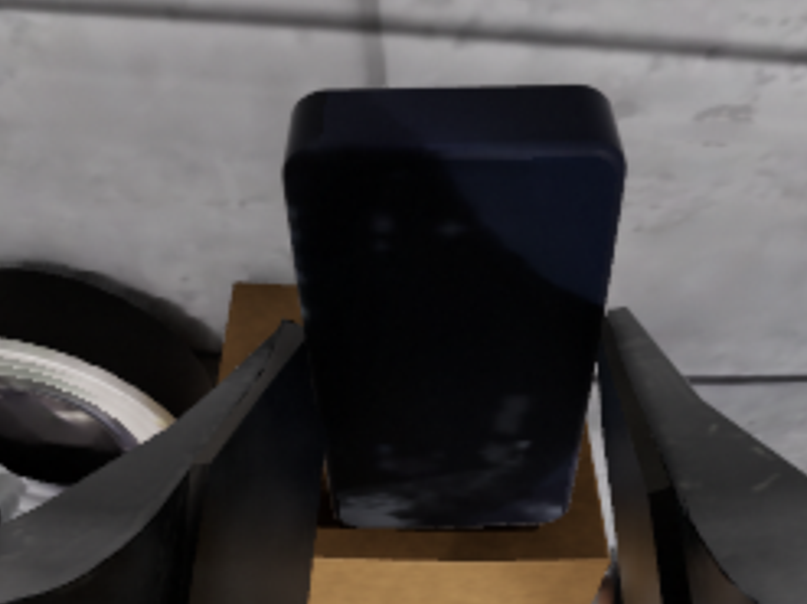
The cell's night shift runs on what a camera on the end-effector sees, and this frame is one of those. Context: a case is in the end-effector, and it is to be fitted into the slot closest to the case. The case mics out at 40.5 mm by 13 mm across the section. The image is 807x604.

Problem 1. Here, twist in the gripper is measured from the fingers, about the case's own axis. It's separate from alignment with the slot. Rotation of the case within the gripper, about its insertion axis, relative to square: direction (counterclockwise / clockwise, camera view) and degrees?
counterclockwise, 2°
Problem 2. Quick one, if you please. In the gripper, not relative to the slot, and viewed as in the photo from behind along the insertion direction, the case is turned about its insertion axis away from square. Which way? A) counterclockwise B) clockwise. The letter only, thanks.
A
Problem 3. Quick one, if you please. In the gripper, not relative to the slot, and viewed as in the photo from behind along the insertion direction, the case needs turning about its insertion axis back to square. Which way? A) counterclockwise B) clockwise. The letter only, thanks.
B
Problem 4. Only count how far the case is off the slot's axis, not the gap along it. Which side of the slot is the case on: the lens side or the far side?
the lens side
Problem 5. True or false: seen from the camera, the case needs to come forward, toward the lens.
False
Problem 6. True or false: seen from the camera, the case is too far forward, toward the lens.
True
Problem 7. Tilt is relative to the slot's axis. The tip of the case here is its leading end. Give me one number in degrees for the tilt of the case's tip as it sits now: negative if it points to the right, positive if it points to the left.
-5°
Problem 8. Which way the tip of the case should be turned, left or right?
It should be turned to the left.
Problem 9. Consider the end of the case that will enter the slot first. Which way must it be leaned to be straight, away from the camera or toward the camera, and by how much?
Toward the camera, 4°
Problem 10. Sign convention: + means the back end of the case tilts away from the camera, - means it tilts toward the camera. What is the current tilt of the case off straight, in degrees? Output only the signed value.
-4
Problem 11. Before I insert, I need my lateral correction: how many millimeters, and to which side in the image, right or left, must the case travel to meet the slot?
4.5 mm, left
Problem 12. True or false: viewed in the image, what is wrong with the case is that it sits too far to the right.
True
